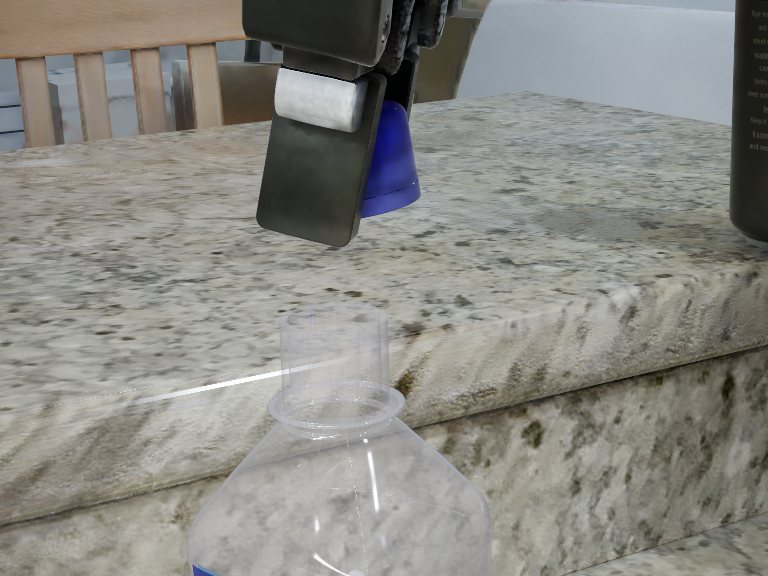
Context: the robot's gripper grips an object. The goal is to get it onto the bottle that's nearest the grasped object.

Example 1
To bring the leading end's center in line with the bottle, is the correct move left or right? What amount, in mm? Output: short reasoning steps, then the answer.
Leading end at (353,206), bottle at (333,318)
Gap along the axis ≈ 26.2 mm
Pushed straight on, it lands at (357,317)
Its miss has a component of 23.8 px right
Scale that way ≈ 4.32 px/mm
Offset = 23.8 / 4.32 = 5.5 mm
Answer: left, 5.5 mm
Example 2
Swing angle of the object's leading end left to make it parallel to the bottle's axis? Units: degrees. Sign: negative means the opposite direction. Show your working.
Leading end at (353,206)
10 mm back along its center line: (345,163)
If it were straight, that would be at (351,163)
The difference has a component of 5.9 px left
At about 4.44 px/mm, that's 5.9 / 4.44 = 1.3 mm
Its tail end leans asin(1.3 / 10) = 7° that way, so its leading end points right
Answer: 7
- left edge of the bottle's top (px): (278,320)
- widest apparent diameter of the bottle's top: 108 px
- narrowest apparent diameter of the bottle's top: 30 px
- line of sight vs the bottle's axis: 74 degrees
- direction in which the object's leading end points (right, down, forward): [0.16, 0.96, 0.24]
